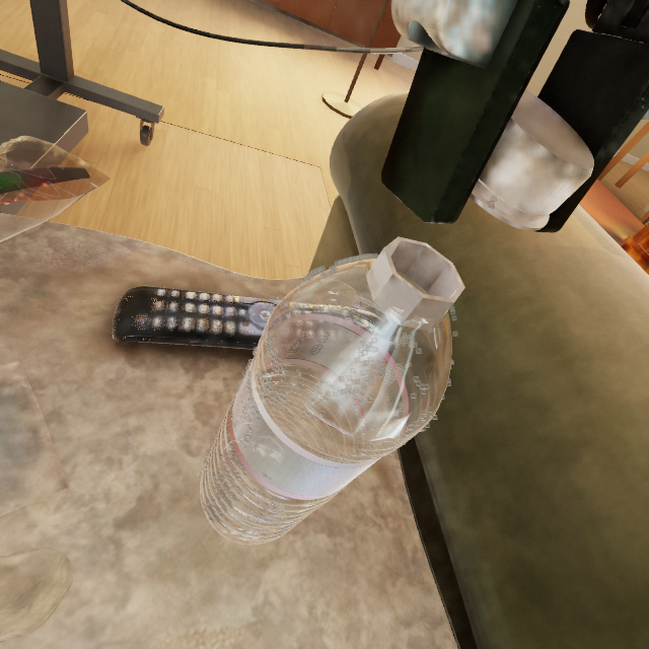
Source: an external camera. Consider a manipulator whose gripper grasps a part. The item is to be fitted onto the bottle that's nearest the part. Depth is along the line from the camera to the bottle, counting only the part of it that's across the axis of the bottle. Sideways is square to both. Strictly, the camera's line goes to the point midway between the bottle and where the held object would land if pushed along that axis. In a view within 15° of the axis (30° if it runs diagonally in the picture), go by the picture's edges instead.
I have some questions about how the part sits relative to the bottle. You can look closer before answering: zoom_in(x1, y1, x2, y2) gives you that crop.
zoom_in(320, 50, 610, 340)
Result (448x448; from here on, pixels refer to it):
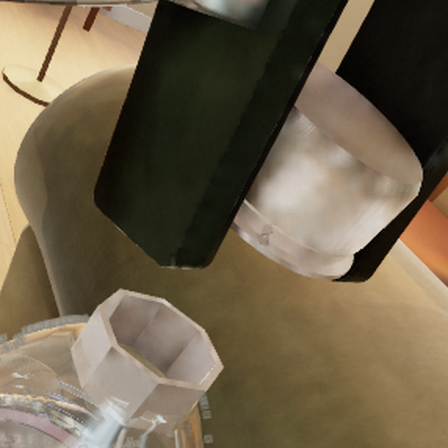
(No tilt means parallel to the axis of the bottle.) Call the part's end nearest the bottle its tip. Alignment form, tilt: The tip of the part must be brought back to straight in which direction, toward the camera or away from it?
The tip must be brought back 4° toward the camera.
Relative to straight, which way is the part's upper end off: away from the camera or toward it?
Its upper end is off toward the camera.
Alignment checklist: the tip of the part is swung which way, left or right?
left
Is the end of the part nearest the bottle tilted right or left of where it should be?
left
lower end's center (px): x=265, y=200
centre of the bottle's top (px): x=161, y=337
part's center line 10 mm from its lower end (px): x=321, y=141
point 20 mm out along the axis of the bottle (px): x=233, y=243
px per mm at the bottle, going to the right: 5.8
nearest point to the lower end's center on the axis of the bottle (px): x=264, y=202
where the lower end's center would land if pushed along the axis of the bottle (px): x=162, y=335
